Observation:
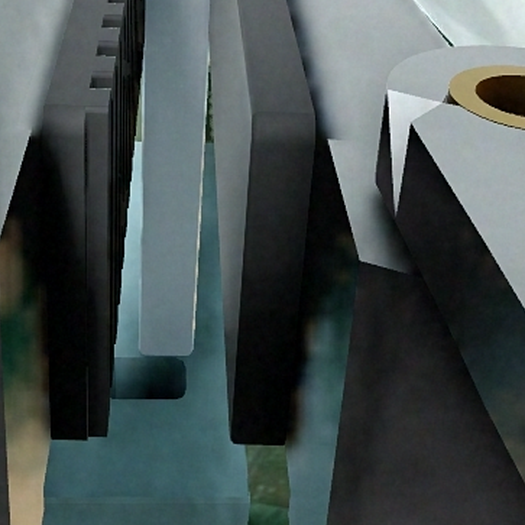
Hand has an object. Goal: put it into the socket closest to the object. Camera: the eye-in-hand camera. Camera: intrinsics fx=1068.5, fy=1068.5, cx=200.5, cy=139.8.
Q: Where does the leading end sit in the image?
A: (165, 348)
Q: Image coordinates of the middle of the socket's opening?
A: (145, 378)
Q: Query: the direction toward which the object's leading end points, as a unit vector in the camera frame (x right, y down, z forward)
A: [-0.04, 0.83, 0.56]
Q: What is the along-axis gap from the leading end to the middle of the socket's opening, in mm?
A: 3.6
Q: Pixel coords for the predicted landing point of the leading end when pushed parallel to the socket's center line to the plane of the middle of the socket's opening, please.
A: (165, 367)
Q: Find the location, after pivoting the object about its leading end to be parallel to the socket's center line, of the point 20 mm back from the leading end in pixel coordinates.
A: (170, 233)
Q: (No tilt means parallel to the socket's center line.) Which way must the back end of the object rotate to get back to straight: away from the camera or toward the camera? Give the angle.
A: Toward the camera, 2°
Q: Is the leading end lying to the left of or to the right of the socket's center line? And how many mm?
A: 2.6 mm right
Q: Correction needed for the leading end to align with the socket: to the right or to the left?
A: Left
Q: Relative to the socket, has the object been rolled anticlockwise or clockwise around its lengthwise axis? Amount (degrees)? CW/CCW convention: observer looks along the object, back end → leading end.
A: 1° clockwise
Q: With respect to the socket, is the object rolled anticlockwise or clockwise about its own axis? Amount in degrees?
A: 1° clockwise
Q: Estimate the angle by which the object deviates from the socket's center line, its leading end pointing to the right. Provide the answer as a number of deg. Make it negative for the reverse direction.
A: 0
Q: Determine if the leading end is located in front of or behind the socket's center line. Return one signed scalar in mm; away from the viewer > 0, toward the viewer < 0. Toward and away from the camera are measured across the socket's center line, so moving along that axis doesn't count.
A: 2.0
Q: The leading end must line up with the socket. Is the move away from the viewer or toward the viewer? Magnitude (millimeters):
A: 2.0 mm toward
